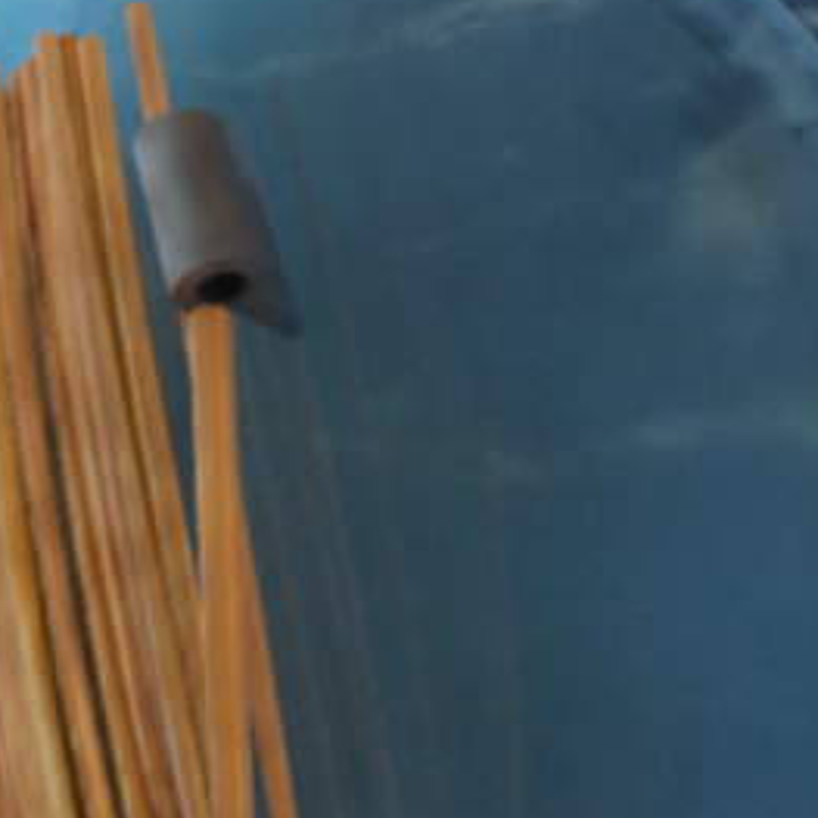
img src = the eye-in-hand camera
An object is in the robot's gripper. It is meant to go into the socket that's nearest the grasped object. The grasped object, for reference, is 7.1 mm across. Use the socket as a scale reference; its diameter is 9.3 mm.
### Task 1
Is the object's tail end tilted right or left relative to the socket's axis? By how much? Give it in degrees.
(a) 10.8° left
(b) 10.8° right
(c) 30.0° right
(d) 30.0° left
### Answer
a
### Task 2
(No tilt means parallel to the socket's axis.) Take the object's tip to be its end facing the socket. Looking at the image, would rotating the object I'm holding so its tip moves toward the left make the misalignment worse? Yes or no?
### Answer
No
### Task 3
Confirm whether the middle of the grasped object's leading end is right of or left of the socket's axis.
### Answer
left
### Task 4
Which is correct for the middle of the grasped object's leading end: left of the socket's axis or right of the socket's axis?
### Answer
left
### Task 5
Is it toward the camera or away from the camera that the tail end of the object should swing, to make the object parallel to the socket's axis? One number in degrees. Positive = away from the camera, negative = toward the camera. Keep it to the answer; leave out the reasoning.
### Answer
-5.1
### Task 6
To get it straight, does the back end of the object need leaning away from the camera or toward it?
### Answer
Toward the camera
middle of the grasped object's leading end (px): (210,313)
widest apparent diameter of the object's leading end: 40 px
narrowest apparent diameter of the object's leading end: 17 px
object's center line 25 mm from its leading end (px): (215,443)
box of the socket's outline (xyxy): [195, 272, 247, 302]
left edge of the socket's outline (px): (195,294)
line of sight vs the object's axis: 63.8°
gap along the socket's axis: 3.4 mm
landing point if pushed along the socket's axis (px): (206,297)
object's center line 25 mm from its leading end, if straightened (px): (242,434)
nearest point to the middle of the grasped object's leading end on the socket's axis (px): (225,303)
